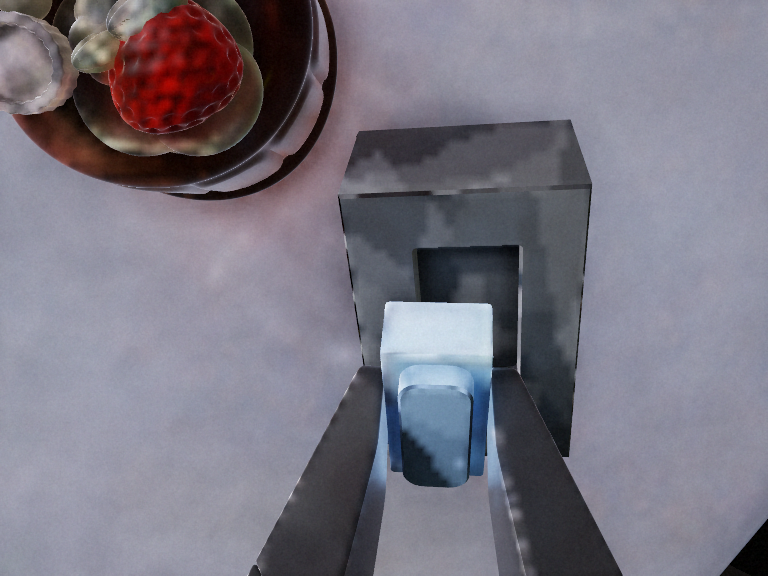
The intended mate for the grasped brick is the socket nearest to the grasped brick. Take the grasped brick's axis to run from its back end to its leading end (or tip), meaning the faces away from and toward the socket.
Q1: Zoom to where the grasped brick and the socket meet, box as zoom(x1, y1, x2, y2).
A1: zoom(230, 140, 620, 530)
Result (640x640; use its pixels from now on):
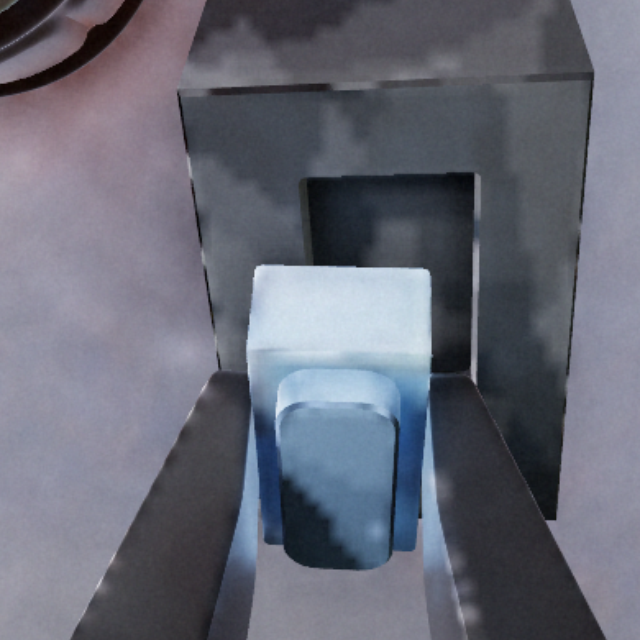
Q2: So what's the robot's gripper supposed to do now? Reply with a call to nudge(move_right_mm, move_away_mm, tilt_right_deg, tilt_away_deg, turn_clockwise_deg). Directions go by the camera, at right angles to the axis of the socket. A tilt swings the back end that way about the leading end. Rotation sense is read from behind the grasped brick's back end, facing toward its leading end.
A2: nudge(5.1, 0.2, 0, -9, -3)
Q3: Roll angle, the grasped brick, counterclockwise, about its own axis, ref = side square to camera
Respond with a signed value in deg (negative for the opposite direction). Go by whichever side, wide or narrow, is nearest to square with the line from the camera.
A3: 1
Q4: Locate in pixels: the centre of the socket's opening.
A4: (392, 306)
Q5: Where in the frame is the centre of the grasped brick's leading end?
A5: (342, 377)
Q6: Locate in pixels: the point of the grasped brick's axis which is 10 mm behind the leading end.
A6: (338, 458)
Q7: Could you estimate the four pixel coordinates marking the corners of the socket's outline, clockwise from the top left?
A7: (297, 177), (481, 172), (475, 419), (318, 419)
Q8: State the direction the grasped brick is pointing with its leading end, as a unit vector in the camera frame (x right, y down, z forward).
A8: [0.09, -0.69, 0.72]
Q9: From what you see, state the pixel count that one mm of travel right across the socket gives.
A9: 9.2
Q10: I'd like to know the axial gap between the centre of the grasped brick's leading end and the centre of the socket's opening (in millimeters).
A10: 12.0
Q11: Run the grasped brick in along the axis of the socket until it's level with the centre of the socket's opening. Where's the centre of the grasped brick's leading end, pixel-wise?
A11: (345, 303)
